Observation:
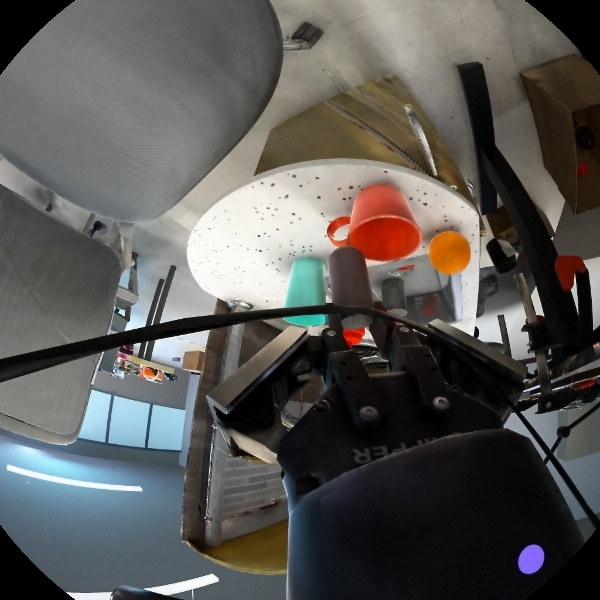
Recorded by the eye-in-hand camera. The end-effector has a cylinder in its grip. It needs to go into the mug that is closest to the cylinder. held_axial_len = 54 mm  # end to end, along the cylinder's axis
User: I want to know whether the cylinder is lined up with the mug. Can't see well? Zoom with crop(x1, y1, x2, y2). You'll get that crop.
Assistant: crop(220, 150, 490, 420)
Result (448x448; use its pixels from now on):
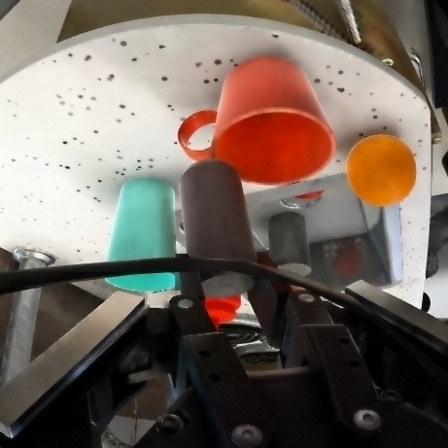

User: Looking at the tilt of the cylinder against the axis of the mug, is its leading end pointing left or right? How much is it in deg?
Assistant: 8.2 degrees left

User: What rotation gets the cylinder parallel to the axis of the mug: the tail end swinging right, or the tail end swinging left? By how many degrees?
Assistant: 8.2 degrees left

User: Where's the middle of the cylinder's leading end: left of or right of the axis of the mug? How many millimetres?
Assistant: 30.3 mm left

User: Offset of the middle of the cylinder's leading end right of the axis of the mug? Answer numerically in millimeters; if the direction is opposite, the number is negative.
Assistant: -30.3

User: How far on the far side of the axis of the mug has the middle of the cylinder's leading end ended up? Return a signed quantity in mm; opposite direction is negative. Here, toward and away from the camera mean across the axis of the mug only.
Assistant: 0.3

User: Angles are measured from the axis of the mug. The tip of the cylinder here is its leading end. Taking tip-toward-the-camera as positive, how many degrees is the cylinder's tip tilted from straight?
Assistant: -3.7 degrees
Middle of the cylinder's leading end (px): (208, 175)
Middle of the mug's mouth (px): (273, 151)
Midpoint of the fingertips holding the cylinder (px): (220, 269)
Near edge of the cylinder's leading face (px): (205, 157)
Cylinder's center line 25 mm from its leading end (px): (216, 222)
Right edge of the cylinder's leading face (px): (235, 171)
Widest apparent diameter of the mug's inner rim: 116 px
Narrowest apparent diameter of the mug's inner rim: 72 px
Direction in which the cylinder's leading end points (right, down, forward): [-0.03, -0.87, 0.50]
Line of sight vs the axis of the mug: 52.6 degrees

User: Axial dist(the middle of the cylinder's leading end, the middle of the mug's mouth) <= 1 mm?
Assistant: No
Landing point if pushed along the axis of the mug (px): (208, 154)
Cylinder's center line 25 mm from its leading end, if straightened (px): (208, 225)
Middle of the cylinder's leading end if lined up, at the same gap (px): (276, 172)
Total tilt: 9.0 degrees
